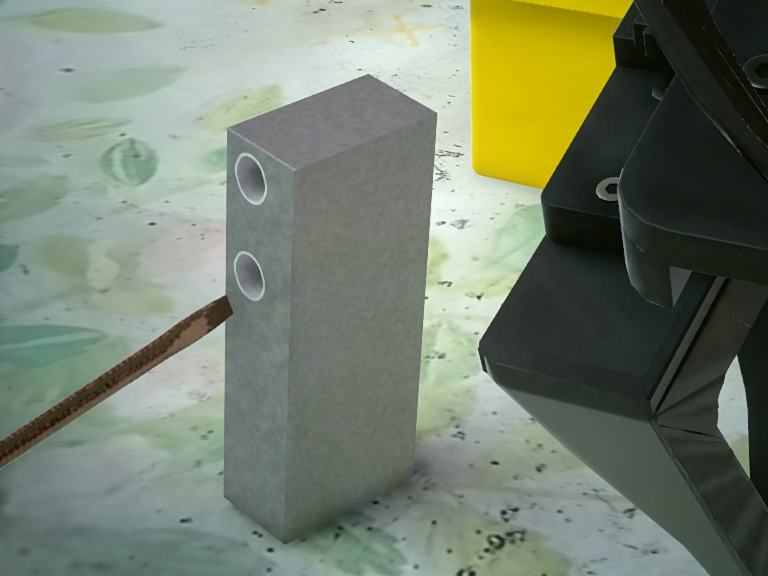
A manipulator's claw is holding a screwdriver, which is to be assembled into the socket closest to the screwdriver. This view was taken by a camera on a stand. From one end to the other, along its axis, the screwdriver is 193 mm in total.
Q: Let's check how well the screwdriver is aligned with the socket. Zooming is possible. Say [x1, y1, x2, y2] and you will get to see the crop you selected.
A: [120, 210, 310, 400]
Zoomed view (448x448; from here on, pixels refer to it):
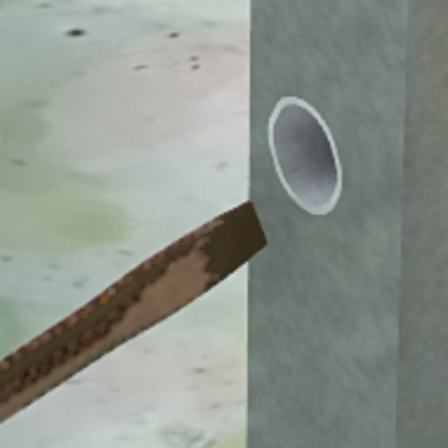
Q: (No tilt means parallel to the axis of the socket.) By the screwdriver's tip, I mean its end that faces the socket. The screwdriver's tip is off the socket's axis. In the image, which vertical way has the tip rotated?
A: Up
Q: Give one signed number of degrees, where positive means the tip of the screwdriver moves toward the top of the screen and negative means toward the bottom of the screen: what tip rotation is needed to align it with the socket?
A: -9
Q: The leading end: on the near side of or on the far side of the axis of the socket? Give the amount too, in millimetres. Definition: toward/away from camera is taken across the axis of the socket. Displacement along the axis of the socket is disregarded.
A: 7.2 mm to the far side
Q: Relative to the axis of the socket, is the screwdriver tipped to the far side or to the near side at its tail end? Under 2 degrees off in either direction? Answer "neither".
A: far side
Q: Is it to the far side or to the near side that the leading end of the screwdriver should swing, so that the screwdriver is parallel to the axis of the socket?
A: far side
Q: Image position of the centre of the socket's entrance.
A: (304, 155)
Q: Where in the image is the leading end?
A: (258, 222)
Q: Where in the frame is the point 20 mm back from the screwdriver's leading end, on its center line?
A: (99, 326)
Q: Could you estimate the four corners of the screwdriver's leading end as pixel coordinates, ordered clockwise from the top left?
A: (246, 198), (252, 201), (269, 245), (263, 243)
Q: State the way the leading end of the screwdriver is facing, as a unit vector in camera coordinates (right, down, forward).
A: [0.74, -0.51, 0.44]
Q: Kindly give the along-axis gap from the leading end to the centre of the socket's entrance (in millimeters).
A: 3.6
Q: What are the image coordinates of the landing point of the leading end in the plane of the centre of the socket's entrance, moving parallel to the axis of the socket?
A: (286, 209)
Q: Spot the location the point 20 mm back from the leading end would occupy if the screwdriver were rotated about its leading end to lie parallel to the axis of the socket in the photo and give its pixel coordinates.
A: (96, 293)
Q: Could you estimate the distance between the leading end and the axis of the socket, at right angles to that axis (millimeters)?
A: 8.3
